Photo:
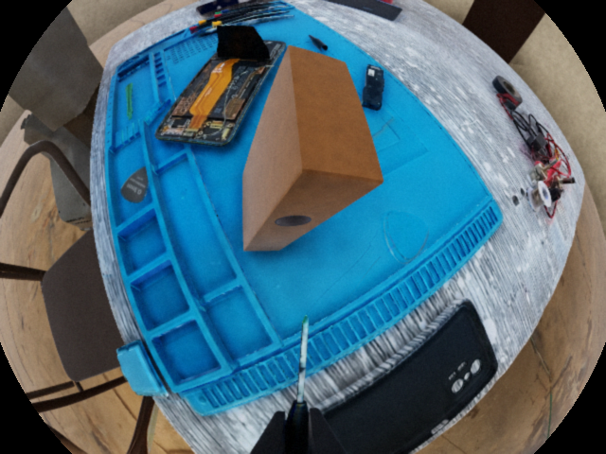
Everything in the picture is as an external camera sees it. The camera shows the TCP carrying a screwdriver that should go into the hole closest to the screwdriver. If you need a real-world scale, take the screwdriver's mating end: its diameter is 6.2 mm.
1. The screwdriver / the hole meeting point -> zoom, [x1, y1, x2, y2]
[180, 120, 460, 400]
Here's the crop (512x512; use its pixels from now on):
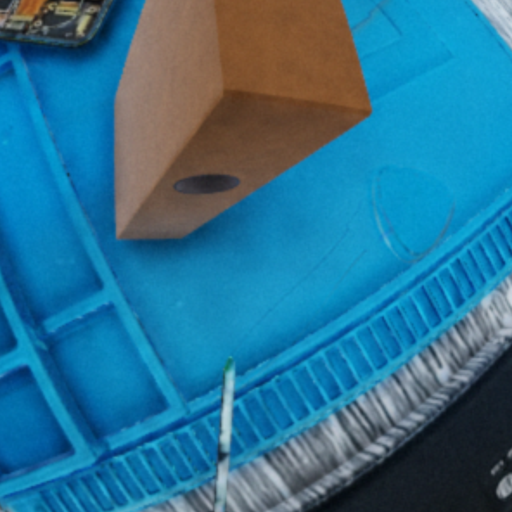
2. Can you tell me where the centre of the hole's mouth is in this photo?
(206, 184)
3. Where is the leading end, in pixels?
(230, 356)
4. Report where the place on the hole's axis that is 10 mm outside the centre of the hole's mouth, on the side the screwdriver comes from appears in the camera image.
(211, 235)
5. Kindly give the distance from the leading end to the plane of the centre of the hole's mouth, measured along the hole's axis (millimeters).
34 mm
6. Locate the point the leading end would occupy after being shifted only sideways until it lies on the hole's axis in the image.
(222, 359)
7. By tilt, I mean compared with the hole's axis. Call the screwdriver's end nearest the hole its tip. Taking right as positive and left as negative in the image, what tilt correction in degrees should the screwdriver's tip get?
-9°
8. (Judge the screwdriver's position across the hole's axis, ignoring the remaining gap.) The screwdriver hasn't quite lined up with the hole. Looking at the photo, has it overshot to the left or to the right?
It has overshot to the right.
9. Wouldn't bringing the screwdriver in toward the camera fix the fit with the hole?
Yes
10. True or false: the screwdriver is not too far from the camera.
False
